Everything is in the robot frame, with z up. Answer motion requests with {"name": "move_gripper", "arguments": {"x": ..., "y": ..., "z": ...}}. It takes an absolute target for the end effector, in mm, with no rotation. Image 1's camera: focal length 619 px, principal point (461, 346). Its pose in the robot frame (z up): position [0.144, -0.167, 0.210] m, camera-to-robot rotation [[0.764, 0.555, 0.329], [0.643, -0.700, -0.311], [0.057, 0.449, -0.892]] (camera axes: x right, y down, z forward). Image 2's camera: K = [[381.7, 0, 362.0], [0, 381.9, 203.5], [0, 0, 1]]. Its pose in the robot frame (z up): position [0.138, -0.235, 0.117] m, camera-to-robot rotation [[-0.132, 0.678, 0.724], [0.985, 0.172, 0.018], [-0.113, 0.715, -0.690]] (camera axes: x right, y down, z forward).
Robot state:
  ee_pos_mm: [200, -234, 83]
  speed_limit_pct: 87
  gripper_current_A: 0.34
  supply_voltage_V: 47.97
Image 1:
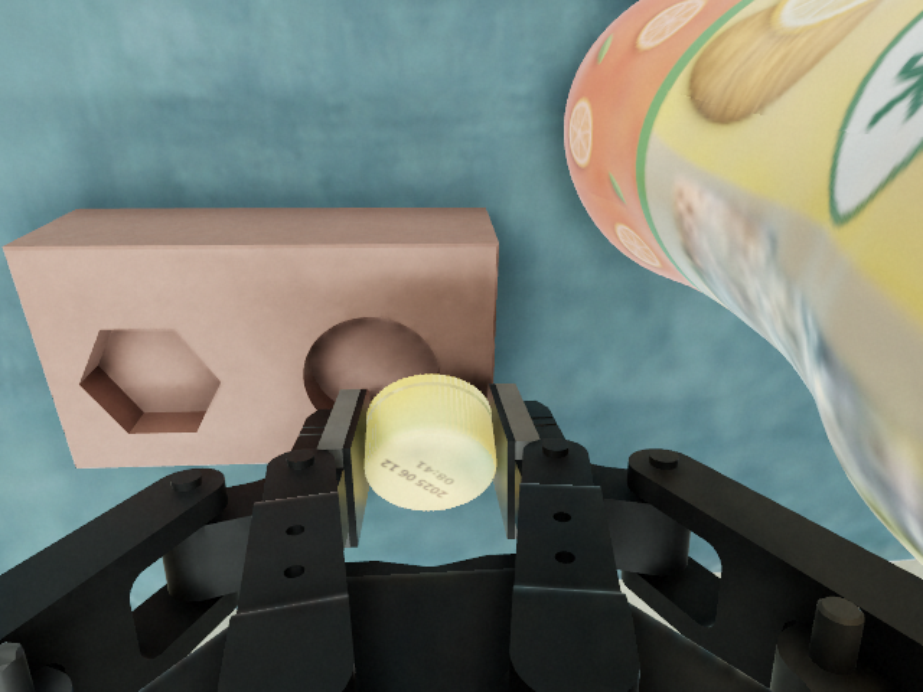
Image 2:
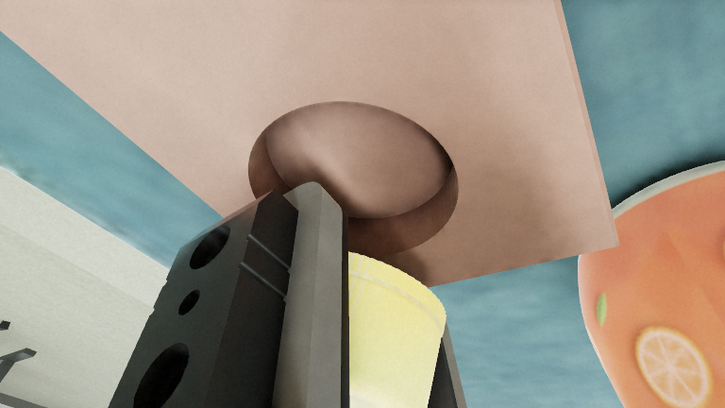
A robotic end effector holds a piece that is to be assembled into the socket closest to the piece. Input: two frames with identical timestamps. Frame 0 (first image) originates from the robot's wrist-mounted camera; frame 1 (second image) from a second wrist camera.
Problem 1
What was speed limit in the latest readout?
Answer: 87%
